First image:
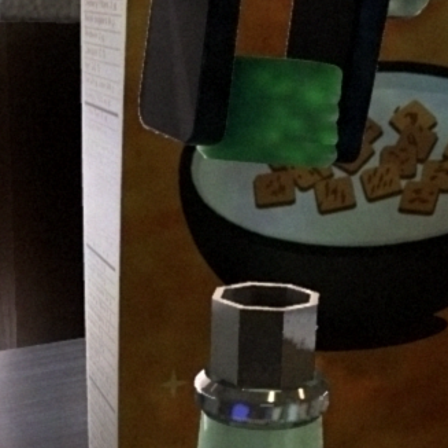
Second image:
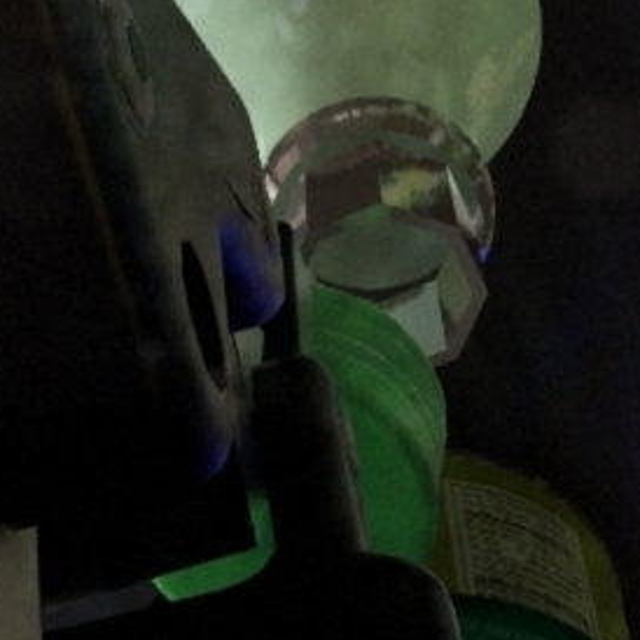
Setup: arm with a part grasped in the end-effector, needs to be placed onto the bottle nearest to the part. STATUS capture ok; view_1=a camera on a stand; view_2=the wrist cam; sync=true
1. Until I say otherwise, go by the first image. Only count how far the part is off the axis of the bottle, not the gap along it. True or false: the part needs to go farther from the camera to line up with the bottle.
False
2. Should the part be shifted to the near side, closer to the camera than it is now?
Yes
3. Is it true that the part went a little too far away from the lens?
Yes
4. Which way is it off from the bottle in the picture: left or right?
Left
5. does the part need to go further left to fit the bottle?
no
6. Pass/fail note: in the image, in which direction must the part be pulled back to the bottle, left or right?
Right
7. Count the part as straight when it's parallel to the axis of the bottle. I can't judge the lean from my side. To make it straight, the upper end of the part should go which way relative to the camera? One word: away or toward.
toward
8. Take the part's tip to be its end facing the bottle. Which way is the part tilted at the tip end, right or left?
Left
